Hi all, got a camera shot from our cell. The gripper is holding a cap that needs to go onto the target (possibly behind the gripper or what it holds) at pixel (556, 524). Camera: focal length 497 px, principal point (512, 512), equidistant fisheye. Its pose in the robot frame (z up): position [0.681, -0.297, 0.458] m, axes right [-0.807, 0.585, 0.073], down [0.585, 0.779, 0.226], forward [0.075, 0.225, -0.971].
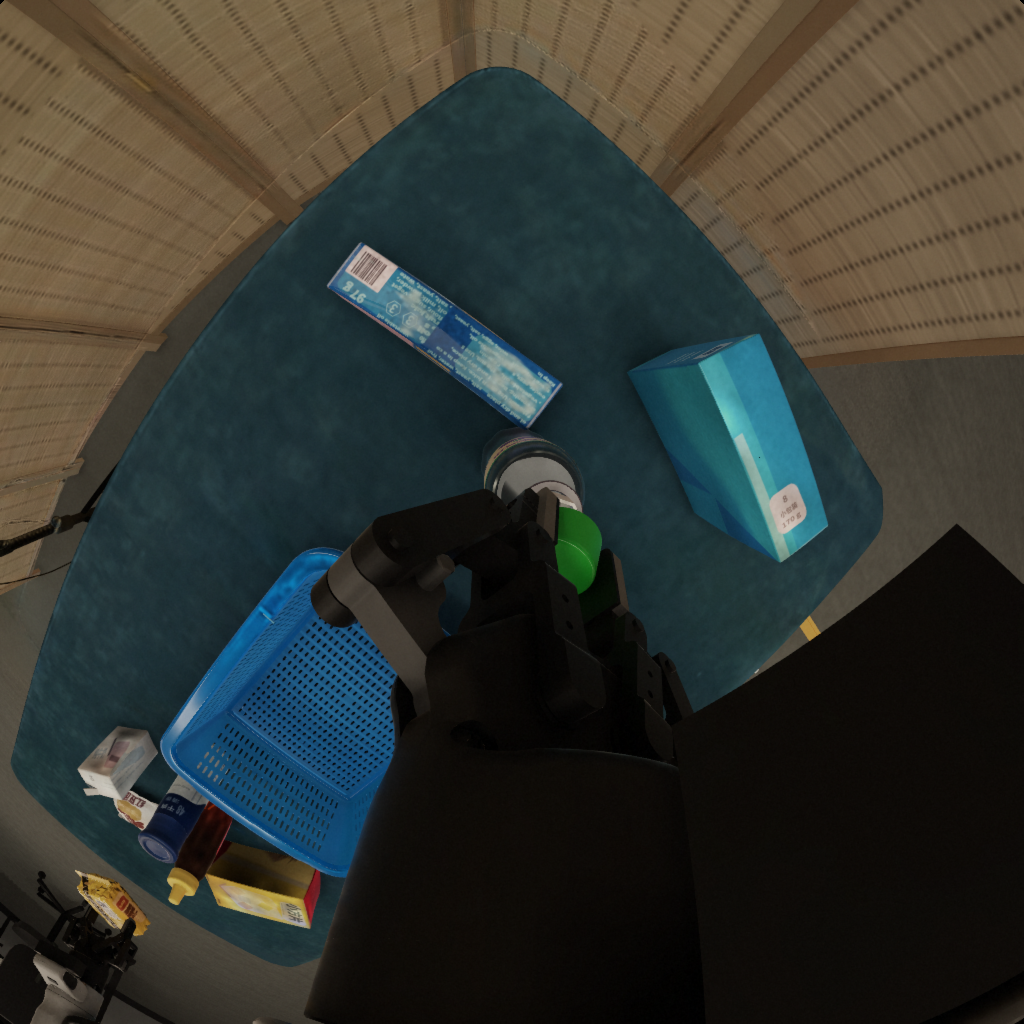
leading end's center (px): (563, 538)
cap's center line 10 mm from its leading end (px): (559, 554)
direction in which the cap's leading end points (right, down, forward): [0.26, -0.57, 0.78]
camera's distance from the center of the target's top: 23.0 cm
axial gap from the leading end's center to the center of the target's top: 32.1 mm
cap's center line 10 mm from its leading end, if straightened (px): (568, 545)
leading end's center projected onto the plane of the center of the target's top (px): (551, 519)
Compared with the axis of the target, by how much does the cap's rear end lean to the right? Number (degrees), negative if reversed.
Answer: -19.2
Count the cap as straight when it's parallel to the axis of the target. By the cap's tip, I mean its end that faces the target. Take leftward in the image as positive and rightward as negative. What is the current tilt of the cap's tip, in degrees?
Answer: -19.2°
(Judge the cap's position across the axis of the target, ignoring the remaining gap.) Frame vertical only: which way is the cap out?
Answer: Toward the top
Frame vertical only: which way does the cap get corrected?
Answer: Toward the bottom
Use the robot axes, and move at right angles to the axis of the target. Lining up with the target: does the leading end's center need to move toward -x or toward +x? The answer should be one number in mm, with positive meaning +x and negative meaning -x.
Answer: -0.3
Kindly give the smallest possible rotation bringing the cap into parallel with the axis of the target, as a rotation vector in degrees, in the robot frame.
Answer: [7, -29, 0]
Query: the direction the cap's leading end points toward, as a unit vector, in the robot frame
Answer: [-0.49, -0.11, -0.86]
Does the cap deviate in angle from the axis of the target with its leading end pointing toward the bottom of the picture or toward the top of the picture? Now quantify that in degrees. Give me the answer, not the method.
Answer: up, 22.3°
